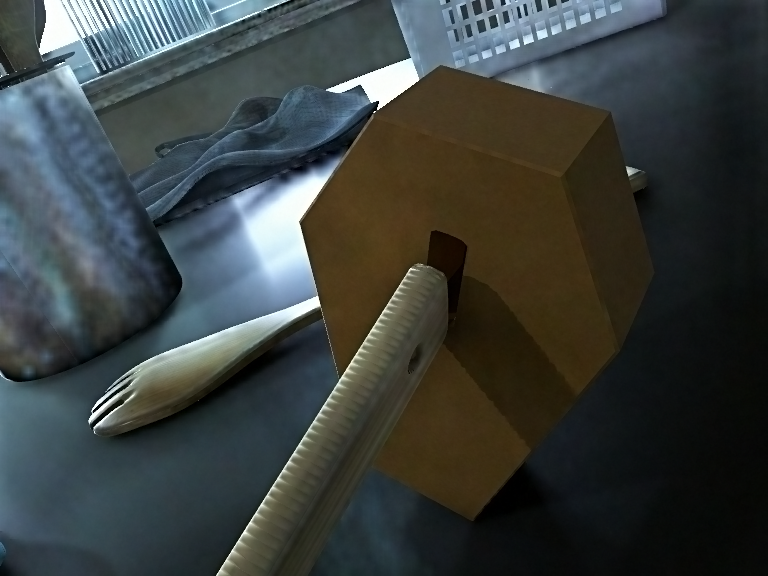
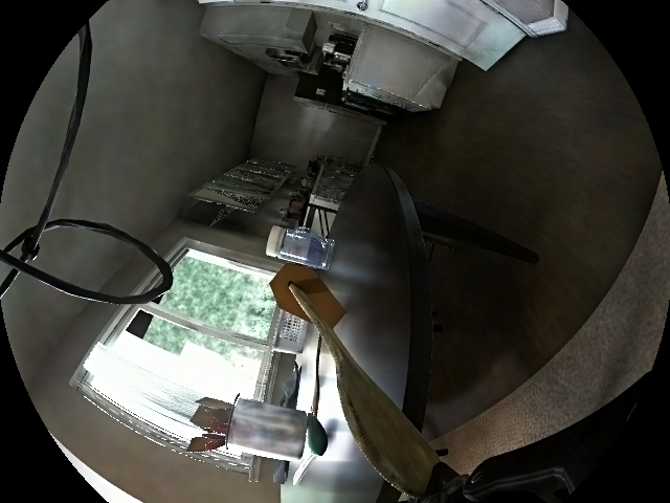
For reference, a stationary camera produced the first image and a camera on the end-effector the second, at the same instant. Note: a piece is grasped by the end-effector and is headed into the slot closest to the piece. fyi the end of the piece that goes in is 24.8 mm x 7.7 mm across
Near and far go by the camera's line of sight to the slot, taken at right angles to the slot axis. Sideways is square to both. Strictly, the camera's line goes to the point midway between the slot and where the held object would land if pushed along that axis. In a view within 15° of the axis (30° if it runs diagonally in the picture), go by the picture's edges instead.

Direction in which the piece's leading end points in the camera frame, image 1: [0.50, -0.72, 0.48]
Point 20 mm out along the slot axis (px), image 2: (294, 290)
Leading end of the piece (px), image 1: (435, 294)

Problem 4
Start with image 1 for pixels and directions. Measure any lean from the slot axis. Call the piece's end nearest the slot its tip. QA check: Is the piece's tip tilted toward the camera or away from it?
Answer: The tip is tilted 13° toward the camera.

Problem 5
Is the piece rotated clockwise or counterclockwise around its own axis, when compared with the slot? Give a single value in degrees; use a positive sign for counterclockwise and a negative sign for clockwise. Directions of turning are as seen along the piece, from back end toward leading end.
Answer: 1

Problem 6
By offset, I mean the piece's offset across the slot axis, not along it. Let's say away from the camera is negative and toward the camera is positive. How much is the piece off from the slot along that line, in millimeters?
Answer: -2 mm
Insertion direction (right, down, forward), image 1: [0.51, -0.55, 0.67]
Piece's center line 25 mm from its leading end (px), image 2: (299, 294)
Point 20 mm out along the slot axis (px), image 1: (397, 336)
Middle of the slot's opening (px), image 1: (442, 281)
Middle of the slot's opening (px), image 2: (295, 288)
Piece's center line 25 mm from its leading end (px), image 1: (377, 384)
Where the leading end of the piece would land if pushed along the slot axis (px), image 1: (440, 287)
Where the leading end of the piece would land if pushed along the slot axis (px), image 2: (296, 289)
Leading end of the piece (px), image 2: (296, 289)
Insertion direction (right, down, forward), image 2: [-0.14, 0.02, 0.99]
